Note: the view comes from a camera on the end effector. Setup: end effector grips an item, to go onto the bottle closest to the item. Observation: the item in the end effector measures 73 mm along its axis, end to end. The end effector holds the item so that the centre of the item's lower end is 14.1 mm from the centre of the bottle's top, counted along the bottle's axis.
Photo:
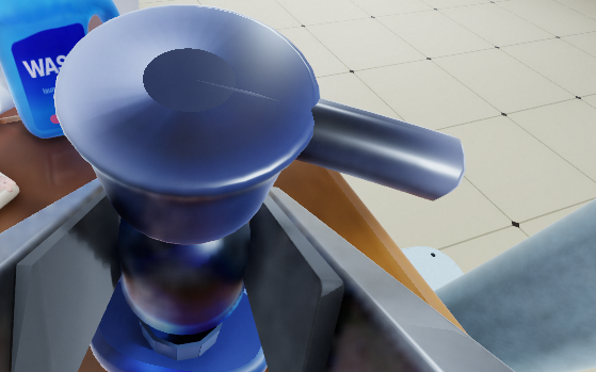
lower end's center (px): (183, 269)
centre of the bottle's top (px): (182, 302)
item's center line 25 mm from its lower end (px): (184, 236)
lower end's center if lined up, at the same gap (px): (183, 286)
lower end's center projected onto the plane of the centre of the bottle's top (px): (182, 287)
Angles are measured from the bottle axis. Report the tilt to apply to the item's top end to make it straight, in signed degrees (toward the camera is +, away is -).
-7°
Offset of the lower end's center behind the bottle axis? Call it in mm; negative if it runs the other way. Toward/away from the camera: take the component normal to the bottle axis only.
6
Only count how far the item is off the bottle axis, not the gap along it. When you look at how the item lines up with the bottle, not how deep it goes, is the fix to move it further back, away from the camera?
No
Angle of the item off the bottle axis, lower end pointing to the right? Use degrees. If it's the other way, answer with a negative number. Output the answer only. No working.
0
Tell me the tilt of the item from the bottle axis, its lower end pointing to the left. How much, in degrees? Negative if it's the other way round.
0
